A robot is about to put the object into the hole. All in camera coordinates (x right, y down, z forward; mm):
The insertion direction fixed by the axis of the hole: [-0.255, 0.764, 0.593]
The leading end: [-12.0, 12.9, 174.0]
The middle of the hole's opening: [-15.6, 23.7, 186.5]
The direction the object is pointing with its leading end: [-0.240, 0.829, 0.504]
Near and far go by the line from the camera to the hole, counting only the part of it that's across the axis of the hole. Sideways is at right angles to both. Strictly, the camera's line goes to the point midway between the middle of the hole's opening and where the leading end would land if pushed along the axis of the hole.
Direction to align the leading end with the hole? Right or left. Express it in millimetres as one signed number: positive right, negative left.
0
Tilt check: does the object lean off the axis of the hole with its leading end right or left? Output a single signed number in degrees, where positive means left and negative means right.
-2
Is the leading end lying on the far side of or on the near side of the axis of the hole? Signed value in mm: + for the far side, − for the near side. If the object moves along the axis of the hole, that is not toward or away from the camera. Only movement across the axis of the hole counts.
-3
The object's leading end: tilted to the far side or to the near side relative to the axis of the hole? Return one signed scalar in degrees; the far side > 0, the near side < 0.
-6
